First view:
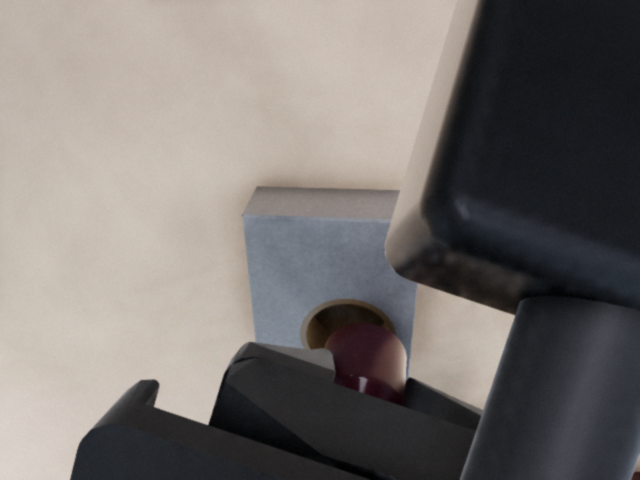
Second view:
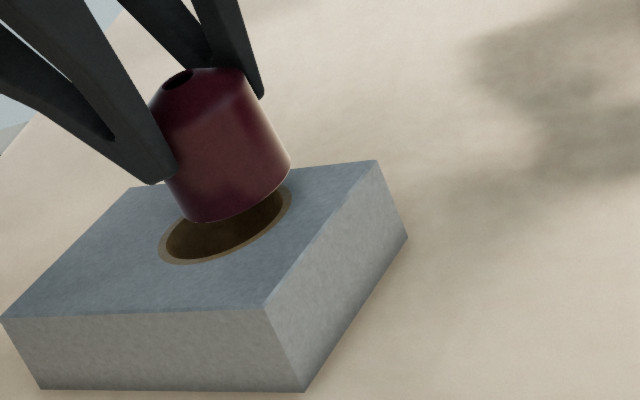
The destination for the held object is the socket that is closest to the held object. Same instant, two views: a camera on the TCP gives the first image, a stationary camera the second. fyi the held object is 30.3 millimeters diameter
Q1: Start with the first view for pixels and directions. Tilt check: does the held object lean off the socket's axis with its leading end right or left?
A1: right
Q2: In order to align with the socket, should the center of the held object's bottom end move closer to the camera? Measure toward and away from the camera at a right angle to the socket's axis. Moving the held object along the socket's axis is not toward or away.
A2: yes
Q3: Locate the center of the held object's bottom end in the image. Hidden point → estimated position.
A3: x=364, y=355
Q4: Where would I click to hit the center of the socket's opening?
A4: x=347, y=337
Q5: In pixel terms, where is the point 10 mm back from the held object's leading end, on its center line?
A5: x=362, y=374
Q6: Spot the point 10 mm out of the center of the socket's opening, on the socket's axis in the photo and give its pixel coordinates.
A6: x=346, y=356
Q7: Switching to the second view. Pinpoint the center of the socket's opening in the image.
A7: x=224, y=222
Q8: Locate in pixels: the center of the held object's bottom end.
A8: x=236, y=186
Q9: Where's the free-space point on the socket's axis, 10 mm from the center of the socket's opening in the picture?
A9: x=208, y=188
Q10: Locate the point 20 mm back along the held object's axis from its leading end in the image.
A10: x=200, y=120
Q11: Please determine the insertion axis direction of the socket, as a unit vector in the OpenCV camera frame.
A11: [0.36, 0.83, 0.42]
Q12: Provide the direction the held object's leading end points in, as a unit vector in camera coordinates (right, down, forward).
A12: [0.41, 0.79, 0.45]
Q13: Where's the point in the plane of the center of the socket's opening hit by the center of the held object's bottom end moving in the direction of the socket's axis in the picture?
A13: x=246, y=206
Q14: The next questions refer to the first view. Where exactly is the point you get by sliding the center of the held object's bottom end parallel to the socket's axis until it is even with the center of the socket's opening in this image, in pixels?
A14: x=365, y=344
